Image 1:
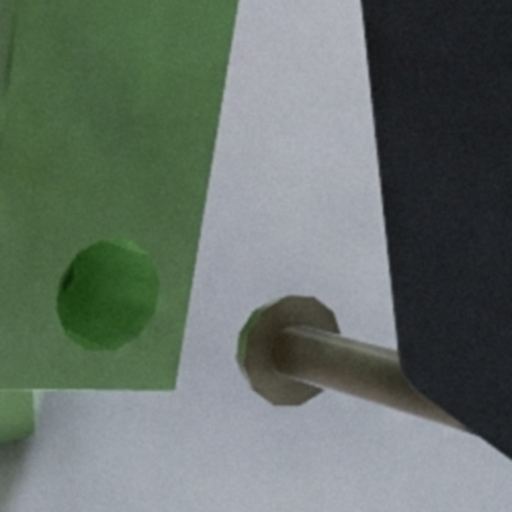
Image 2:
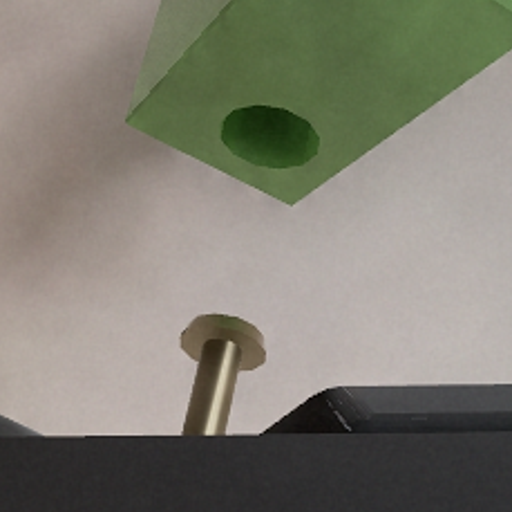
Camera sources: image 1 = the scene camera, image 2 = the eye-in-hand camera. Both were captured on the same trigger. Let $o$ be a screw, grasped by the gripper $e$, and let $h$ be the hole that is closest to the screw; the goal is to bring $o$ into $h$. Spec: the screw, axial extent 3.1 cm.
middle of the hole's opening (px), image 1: (108, 295)
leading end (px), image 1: (272, 345)
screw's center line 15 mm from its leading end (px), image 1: (391, 378)
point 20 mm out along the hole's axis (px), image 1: (217, 338)
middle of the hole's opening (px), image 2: (269, 138)
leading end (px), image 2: (227, 327)
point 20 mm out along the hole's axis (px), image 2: (240, 270)
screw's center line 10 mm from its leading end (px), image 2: (210, 403)
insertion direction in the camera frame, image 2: [0.22, -0.88, 0.43]
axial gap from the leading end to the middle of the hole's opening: 29 mm
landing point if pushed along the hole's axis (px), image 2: (270, 130)
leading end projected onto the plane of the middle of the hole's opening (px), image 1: (105, 282)
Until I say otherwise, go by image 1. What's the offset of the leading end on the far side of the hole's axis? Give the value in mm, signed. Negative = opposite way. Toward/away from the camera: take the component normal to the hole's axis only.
-1
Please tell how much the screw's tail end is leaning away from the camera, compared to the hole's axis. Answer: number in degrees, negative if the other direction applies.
-3
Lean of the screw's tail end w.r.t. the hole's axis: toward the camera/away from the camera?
toward
